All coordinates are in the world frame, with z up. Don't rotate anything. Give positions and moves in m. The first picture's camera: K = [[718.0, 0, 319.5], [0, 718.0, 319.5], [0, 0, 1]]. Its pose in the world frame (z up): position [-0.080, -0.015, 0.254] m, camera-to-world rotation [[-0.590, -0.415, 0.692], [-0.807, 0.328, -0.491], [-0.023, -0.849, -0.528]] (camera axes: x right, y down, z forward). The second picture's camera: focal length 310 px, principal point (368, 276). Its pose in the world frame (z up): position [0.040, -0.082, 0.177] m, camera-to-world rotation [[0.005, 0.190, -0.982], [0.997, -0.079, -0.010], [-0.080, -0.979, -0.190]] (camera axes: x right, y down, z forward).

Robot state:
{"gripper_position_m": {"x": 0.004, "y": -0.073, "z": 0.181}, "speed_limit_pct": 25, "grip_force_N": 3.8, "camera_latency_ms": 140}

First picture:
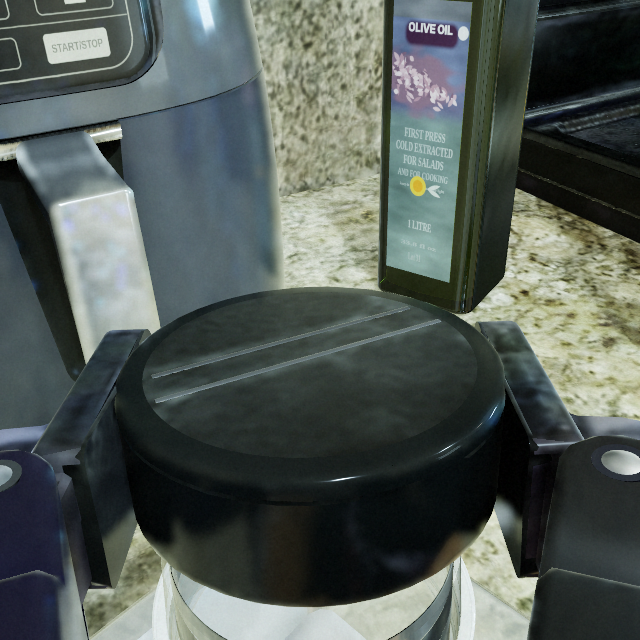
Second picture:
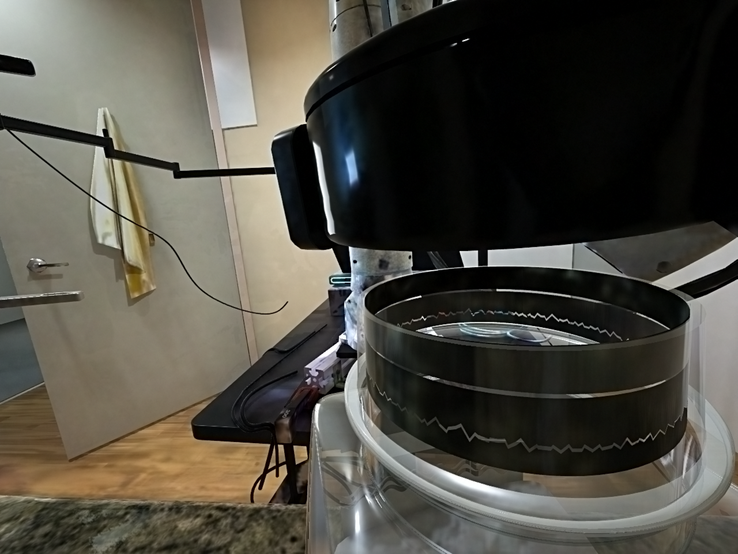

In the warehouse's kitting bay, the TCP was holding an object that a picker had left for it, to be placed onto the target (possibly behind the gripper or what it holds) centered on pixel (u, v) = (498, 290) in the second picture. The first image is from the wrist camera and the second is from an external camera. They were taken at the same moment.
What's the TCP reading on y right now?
-0.073
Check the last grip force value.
3.8 N
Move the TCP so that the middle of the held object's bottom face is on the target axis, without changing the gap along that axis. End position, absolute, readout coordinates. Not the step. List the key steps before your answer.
Now at {"x": 0.004, "y": -0.073, "z": 0.181}
Move by {"x": 0.000, "y": 0.001, "z": 0.000}
x: 0.004 + 0.000 = 0.004
y: -0.073 + 0.001 = -0.072
z: 0.181 + 0.000 = 0.181
Final answer: {"x": 0.004, "y": -0.072, "z": 0.181}
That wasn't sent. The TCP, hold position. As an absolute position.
{"x": 0.004, "y": -0.073, "z": 0.181}
